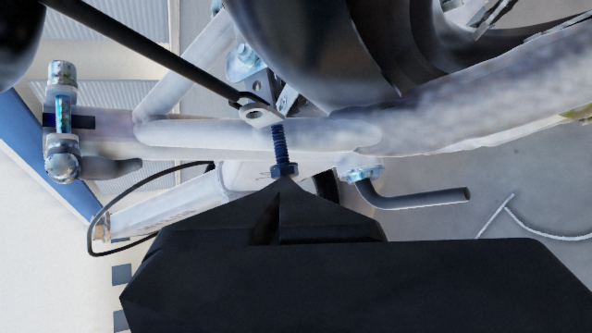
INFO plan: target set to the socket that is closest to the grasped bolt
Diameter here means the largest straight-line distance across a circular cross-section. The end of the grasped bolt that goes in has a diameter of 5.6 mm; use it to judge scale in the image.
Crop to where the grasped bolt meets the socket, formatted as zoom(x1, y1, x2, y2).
zoom(220, 90, 320, 190)
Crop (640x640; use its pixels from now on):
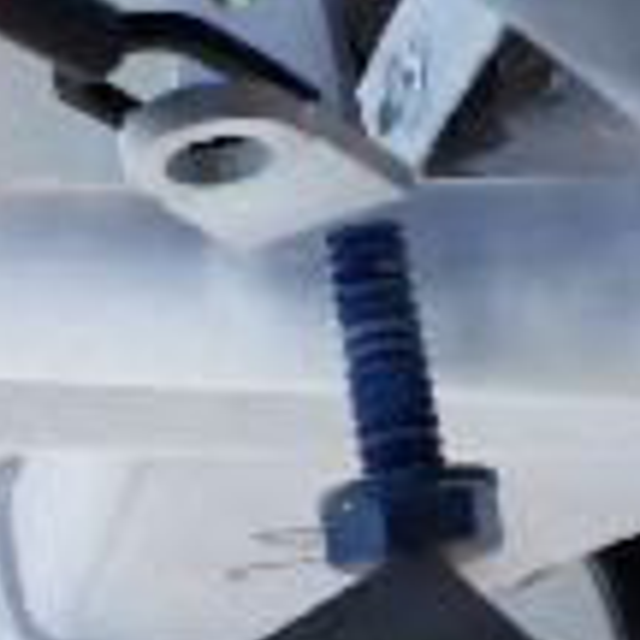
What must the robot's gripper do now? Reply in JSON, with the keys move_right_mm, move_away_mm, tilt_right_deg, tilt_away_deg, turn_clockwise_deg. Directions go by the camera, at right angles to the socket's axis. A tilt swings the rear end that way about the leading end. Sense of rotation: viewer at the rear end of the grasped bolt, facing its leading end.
{"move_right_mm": -8.5, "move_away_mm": -1.7, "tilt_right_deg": 0, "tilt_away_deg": -4, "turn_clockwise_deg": 0}
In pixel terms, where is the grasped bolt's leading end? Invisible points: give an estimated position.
x=364, y=236
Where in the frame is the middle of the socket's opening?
x=219, y=161
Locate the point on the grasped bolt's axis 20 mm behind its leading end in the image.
x=414, y=532
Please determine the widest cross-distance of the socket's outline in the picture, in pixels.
110 px
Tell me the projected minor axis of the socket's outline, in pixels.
49 px
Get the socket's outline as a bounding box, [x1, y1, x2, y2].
[164, 136, 273, 186]
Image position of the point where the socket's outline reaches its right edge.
x=274, y=153
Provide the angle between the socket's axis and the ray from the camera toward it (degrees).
64 deg
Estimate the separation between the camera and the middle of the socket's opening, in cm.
14.2 cm
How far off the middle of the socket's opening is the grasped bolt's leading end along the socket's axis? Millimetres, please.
6.1 mm
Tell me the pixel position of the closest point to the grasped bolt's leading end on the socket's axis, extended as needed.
x=233, y=247
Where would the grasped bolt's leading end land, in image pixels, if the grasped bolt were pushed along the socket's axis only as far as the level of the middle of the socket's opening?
x=349, y=153
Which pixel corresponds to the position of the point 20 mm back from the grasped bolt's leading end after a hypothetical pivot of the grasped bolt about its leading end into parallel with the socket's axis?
x=416, y=527
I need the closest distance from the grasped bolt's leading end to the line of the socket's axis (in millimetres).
8.6 mm
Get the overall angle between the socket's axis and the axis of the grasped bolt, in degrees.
4 deg
